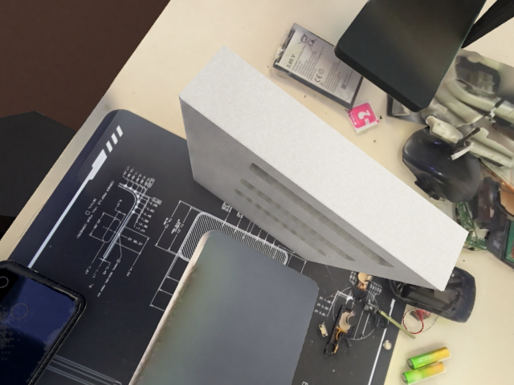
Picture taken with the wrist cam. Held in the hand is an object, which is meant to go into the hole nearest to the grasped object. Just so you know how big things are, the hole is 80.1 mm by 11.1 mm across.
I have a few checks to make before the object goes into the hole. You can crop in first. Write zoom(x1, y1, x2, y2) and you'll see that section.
zoom(80, 95, 370, 385)
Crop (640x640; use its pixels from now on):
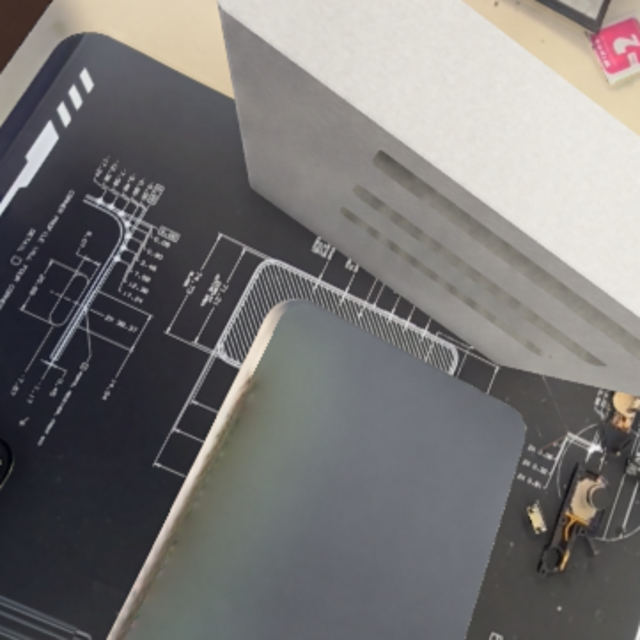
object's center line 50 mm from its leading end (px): [332, 568]
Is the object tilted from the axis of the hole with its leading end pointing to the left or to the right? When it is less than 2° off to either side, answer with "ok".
left
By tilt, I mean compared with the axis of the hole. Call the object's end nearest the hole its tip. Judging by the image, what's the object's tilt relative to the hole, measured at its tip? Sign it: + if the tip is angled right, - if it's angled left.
-11.2°
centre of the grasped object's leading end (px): [415, 357]
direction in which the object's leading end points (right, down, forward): [0.38, -0.85, 0.35]
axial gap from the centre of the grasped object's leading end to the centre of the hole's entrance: 26.0 mm
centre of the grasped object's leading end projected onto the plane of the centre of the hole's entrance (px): [468, 274]
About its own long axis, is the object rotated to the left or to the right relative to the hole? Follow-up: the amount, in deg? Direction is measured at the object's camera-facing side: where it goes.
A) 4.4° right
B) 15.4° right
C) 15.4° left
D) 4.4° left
B
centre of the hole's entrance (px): [478, 278]
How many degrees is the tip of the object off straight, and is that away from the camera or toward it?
4.4°, away from the camera
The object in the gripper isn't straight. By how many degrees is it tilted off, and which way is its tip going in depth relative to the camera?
4.4°, tip away from the camera
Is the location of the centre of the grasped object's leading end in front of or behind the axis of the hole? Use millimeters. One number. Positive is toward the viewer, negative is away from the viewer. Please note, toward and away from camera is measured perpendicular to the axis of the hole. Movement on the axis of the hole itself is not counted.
-1.7
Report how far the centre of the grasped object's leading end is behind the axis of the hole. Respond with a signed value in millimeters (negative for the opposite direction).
1.7
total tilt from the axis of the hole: 12.1°
